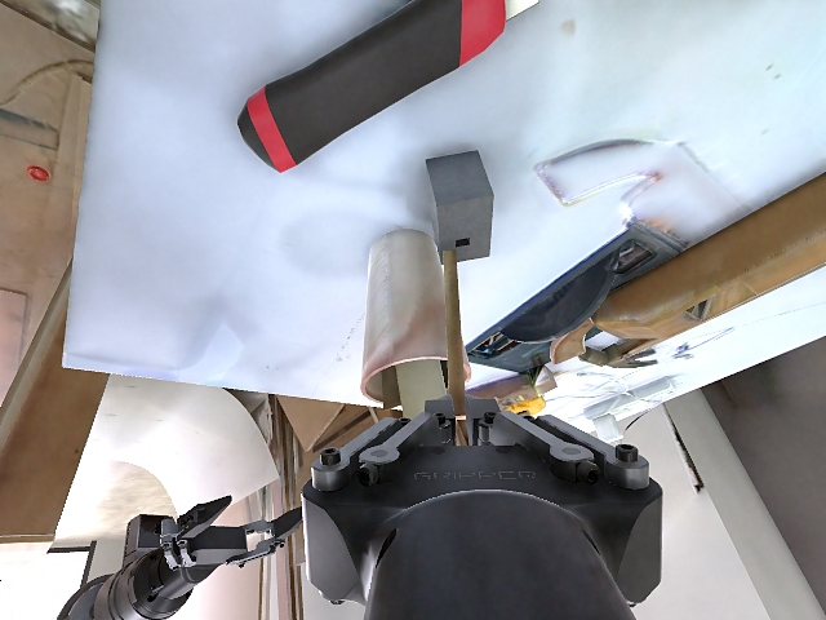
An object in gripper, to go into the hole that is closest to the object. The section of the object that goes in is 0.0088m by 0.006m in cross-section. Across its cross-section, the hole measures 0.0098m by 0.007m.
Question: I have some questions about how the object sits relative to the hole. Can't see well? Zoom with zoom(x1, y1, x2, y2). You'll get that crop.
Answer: zoom(390, 210, 520, 340)
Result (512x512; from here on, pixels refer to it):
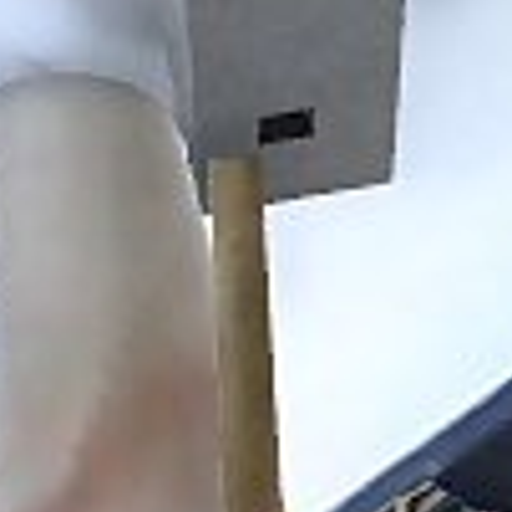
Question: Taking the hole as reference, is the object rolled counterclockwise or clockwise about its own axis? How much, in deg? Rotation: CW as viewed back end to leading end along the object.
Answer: Unclear from this view: probably between 29° clockwise and 6° counterclockwise. A closer look or another angle would help.
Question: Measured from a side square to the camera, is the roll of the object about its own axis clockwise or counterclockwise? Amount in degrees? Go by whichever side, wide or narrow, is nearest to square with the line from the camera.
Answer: Can't tell exactly from this view: probably between 28° clockwise and 7° counterclockwise. A closer look or another angle would help.
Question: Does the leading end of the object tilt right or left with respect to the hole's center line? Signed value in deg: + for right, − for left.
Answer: 8
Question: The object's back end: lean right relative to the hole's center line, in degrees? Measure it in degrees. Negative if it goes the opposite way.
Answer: -8
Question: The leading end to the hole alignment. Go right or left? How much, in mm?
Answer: 10.2 mm right
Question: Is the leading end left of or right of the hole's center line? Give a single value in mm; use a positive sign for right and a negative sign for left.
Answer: -10.2
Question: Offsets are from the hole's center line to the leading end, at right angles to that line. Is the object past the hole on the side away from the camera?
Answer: No
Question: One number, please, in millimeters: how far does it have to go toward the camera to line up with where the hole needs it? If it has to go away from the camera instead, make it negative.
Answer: -3.7 mm
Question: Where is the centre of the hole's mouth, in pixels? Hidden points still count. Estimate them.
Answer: x=286, y=126
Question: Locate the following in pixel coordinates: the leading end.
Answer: x=234, y=168
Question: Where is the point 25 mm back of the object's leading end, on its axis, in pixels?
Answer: x=241, y=288
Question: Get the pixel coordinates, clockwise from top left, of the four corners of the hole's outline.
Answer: x=258, y=117, x=315, y=107, x=314, y=135, x=259, y=145
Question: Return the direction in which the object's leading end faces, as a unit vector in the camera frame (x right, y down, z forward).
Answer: [0.00, -0.84, 0.55]
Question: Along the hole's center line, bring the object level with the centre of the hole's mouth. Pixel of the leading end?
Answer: x=225, y=129
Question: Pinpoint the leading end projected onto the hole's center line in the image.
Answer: x=297, y=165
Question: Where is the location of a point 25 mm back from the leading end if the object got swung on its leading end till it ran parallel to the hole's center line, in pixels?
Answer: x=263, y=286
